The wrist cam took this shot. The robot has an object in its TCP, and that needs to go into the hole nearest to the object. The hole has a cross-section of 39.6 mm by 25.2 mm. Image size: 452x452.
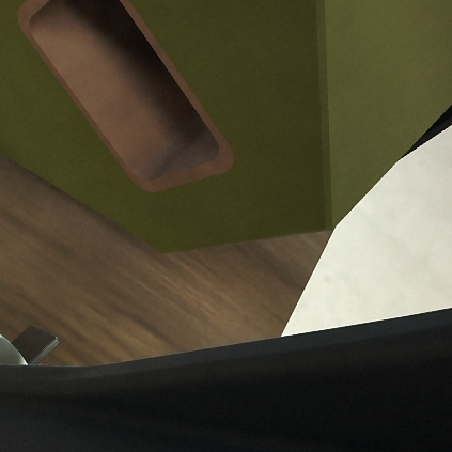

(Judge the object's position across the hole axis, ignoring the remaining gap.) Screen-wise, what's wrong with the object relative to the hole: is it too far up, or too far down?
It's too far down on the screen.
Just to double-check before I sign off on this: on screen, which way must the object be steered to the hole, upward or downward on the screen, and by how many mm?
Upward, 26.8 mm
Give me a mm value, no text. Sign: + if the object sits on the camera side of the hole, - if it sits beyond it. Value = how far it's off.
14.2
